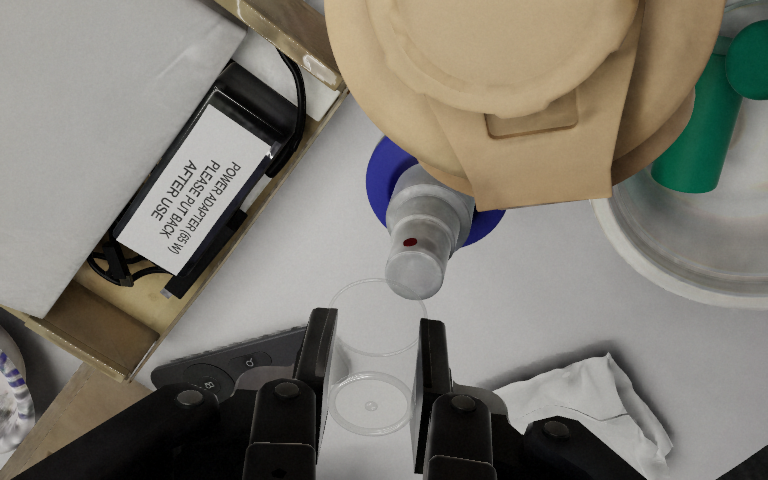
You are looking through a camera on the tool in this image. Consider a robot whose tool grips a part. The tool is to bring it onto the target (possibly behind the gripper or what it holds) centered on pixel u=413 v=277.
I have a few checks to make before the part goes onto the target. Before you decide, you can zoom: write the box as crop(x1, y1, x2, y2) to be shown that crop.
crop(280, 200, 520, 440)
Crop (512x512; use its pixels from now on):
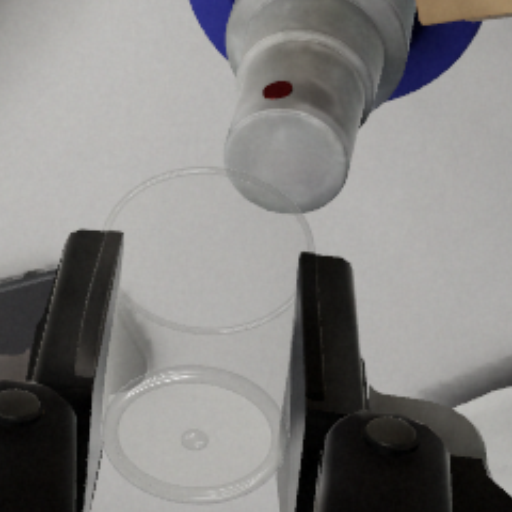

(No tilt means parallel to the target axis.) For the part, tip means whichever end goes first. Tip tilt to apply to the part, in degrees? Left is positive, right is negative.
-8°

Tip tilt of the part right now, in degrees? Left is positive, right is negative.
+8°
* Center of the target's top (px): x=284, y=164
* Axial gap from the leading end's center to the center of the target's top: 18.4 mm
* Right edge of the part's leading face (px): x=312, y=271
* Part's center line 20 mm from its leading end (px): x=200, y=359
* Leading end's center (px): x=207, y=251
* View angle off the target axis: 36°

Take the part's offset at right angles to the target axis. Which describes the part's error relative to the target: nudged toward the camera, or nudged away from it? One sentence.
It's nudged away from the camera.

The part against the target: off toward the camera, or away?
away
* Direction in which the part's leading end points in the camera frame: [0.04, -0.55, 0.83]
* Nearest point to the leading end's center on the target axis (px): x=263, y=247
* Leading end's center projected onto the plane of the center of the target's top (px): x=233, y=168
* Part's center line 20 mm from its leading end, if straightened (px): x=175, y=355
